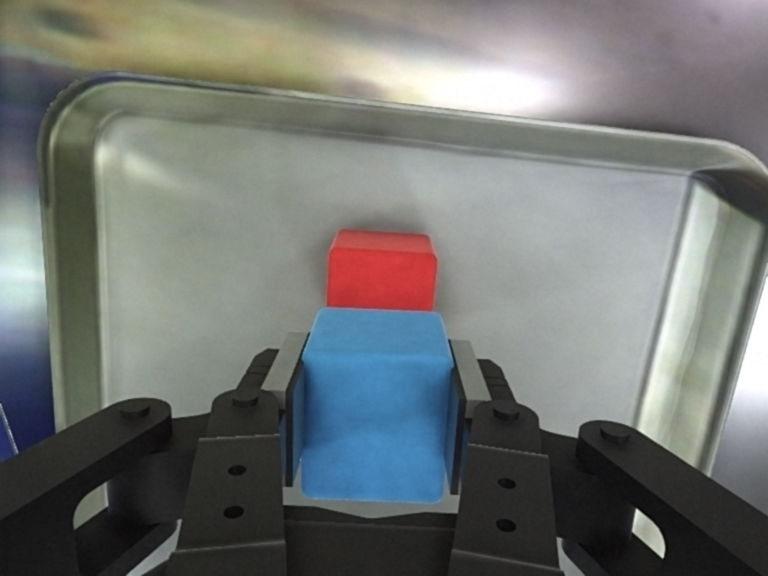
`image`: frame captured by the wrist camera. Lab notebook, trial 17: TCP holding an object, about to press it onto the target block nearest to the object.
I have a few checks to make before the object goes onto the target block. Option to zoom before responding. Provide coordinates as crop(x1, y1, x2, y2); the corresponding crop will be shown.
crop(260, 170, 560, 470)
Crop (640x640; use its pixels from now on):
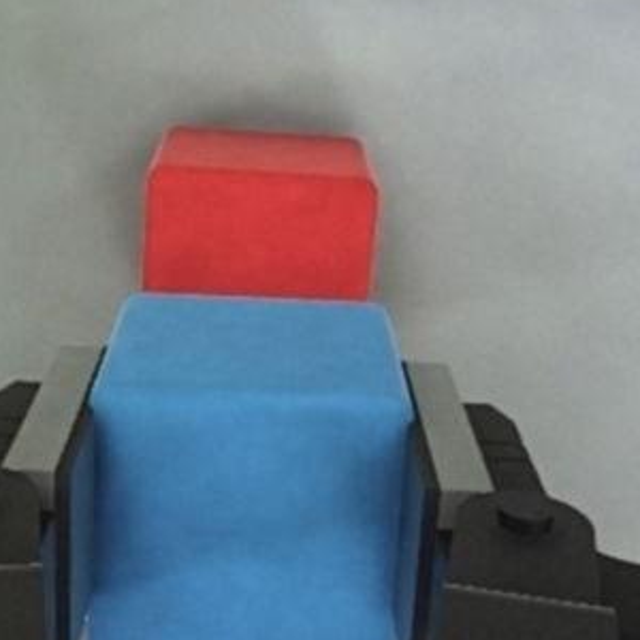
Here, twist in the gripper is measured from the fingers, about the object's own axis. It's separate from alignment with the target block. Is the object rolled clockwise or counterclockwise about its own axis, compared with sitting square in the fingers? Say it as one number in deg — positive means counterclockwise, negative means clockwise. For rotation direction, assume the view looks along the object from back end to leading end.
0
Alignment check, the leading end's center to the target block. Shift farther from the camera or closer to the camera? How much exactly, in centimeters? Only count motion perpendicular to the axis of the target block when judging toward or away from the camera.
Closer, 0.7 cm
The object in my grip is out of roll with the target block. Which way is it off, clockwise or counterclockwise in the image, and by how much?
Counterclockwise, by 2°.
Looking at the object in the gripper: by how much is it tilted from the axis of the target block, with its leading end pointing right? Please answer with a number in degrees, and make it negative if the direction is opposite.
0
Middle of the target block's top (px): (255, 299)
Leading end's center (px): (251, 428)
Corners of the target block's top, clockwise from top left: (148, 170), (378, 185), (356, 422), (138, 408)
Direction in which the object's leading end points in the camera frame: [0.01, -0.28, 0.96]
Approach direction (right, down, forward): [0.01, -0.28, 0.96]
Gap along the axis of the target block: 3.2 cm
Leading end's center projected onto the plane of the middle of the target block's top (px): (254, 343)
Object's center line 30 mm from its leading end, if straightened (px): (247, 540)
